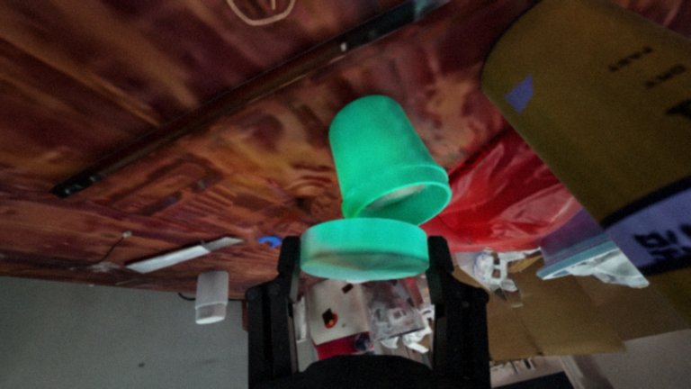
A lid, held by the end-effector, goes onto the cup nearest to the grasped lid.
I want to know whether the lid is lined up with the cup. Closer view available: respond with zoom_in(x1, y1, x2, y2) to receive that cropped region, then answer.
zoom_in(190, 20, 480, 310)
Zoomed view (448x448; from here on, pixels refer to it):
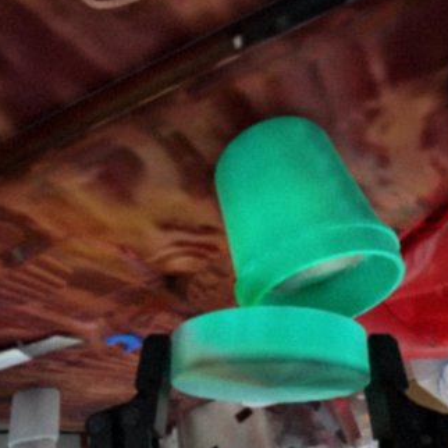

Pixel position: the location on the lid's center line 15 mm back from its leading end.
(268, 386)

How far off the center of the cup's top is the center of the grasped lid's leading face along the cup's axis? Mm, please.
10.5 mm

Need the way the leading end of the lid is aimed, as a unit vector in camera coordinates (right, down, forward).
[0.01, -0.88, 0.47]

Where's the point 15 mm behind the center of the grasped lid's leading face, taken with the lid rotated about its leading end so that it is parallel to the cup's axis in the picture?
(279, 384)

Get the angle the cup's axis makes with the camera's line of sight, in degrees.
66°

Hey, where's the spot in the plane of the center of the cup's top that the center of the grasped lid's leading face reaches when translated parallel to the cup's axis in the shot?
(259, 315)

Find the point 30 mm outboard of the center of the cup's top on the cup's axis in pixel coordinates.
(357, 378)

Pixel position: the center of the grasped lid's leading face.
(267, 342)

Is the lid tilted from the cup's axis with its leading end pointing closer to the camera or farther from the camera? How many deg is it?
closer, 1°

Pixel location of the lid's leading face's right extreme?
(366, 335)

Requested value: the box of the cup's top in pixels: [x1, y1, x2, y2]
[248, 249, 405, 335]

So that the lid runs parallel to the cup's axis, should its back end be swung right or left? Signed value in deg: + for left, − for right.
-14

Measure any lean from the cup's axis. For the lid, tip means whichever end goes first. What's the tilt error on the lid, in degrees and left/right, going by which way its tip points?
14° right

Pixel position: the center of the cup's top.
(325, 299)
